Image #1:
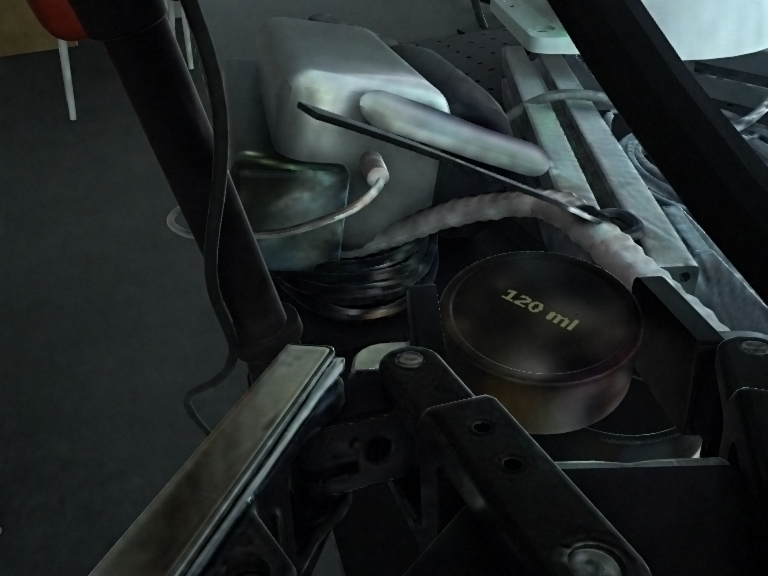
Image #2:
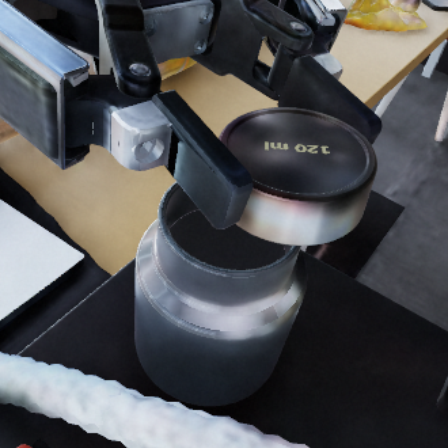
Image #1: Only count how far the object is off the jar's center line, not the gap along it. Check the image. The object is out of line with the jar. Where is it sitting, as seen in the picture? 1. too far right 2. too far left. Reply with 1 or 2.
2

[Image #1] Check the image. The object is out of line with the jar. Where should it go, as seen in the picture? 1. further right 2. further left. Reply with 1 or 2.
1

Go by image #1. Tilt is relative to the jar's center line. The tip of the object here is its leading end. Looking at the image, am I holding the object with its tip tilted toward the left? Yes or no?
Yes

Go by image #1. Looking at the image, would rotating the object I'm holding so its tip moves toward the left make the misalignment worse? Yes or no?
Yes

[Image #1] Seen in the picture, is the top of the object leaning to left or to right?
right

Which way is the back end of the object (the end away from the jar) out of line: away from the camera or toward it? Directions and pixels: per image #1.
Toward it
